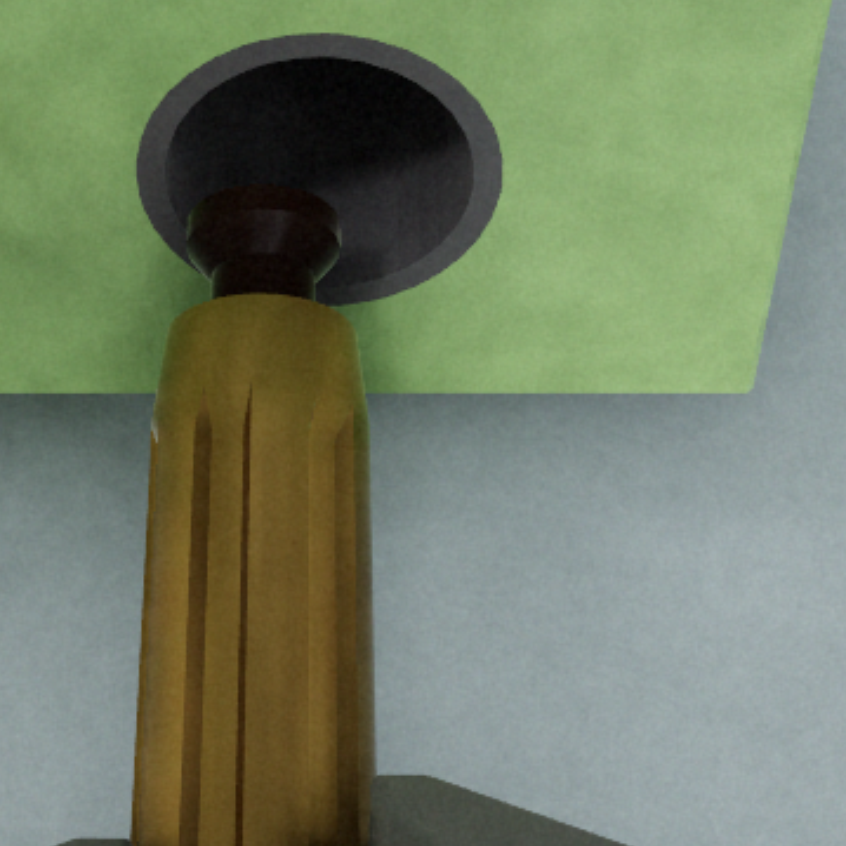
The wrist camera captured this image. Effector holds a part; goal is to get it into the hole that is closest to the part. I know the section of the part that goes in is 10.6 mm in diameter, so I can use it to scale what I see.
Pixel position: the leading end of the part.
(263, 220)
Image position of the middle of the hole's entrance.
(319, 178)
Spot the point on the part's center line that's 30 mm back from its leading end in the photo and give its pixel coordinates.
(254, 817)
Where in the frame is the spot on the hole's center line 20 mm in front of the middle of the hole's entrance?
(317, 483)
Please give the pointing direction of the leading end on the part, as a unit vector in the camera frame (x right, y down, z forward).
[0.01, -0.82, 0.58]
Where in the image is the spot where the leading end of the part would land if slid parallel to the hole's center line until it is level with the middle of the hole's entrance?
(264, 202)
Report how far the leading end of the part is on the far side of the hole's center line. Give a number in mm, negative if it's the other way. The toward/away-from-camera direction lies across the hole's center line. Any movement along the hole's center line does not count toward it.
1.8
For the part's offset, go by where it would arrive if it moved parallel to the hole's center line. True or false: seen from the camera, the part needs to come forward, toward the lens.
True
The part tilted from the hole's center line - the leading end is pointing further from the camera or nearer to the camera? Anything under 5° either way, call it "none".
Nearer
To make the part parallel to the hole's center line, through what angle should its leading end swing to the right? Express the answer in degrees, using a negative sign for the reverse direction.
1
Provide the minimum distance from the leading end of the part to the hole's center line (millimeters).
3.4 mm
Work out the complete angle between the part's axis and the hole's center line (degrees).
15°
